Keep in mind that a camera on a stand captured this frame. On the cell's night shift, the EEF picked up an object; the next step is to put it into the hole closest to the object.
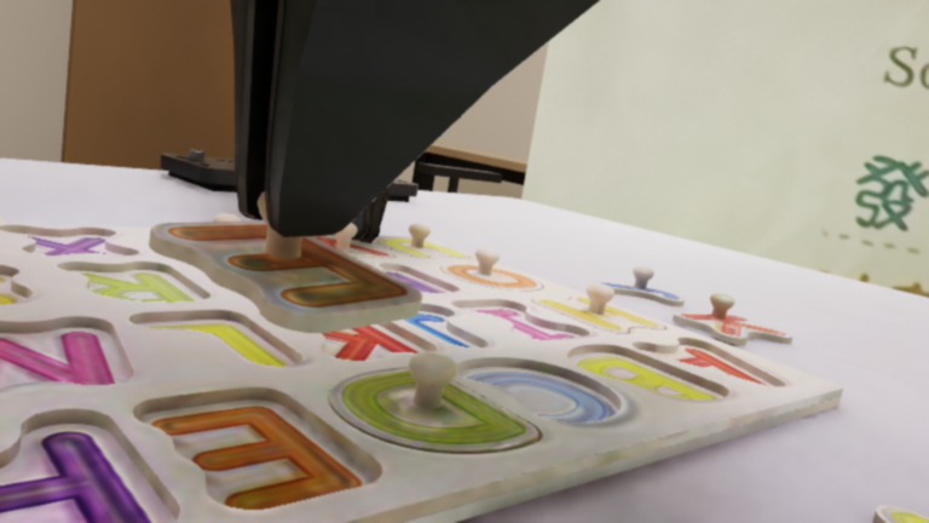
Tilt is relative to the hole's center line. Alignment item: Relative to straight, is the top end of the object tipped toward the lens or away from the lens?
The top end is tipped 5° toward the lens.
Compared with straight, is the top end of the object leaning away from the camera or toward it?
Toward
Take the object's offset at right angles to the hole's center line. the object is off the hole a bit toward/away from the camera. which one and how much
toward, 2 mm
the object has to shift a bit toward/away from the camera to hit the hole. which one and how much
away, 2 mm
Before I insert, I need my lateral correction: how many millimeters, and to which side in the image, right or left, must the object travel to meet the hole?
1 mm, left
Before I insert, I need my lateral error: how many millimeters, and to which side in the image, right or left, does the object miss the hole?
1 mm, right
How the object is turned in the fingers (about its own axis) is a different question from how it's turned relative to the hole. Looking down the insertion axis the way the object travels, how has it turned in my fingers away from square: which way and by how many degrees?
Counterclockwise, 15 degrees
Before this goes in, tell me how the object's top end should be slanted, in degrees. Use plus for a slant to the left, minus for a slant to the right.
+3°
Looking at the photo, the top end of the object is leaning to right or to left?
right
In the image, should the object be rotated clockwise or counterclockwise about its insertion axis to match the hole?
clockwise
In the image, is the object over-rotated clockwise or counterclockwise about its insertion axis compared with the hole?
counterclockwise
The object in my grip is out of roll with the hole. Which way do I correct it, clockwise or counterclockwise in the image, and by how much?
Clockwise, by 9°.
